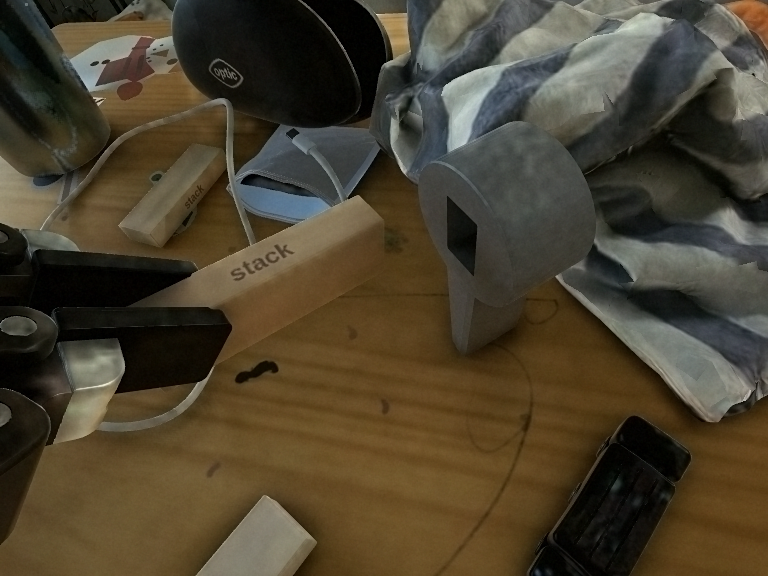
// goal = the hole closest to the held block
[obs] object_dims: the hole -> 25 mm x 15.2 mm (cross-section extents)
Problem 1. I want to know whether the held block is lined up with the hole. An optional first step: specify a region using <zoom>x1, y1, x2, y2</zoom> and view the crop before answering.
<zoom>150, 60, 530, 440</zoom>
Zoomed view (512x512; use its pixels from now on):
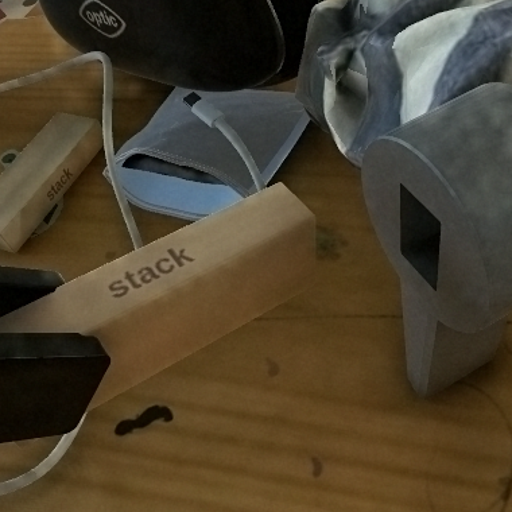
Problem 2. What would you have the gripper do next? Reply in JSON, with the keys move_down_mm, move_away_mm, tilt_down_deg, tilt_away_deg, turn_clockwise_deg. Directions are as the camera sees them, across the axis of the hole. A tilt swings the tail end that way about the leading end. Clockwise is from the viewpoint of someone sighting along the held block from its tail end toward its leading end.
{"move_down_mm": 14.3, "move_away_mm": -9.3, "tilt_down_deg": 0, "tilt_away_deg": 9, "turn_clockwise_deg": -2}
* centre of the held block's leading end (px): (299, 234)
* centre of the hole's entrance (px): (418, 239)
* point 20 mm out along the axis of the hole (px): (346, 279)
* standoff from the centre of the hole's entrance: 22.5 mm
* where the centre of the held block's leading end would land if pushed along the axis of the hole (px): (378, 193)
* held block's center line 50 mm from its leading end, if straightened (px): (106, 335)
